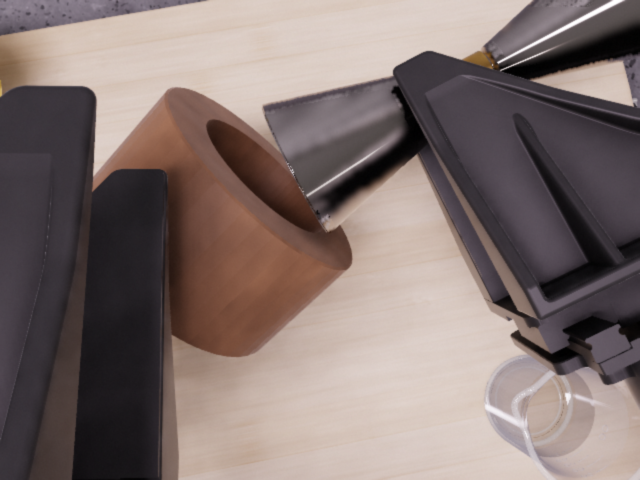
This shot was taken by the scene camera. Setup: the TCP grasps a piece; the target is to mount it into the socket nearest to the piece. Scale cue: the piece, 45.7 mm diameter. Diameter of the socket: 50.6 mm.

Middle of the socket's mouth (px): (267, 175)
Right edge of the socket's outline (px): (322, 229)
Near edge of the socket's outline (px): (250, 190)
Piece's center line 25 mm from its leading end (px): (365, 133)
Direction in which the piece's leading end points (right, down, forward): [-0.89, 0.45, 0.08]
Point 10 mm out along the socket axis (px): (288, 153)
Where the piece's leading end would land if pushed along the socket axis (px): (277, 189)
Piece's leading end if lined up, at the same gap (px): (285, 156)
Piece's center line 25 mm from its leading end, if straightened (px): (351, 113)

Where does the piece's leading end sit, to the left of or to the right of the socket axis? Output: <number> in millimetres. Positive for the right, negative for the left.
5.4

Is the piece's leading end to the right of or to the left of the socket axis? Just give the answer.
Right

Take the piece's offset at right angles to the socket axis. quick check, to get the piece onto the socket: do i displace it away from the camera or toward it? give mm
away from the camera, 3.5 mm

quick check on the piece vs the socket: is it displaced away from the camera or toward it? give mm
toward the camera, 3.5 mm

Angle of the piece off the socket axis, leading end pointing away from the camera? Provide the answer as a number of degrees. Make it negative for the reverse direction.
-8

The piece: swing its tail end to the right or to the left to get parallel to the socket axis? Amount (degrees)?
18 degrees left

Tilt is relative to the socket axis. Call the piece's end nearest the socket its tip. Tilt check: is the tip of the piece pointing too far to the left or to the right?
left
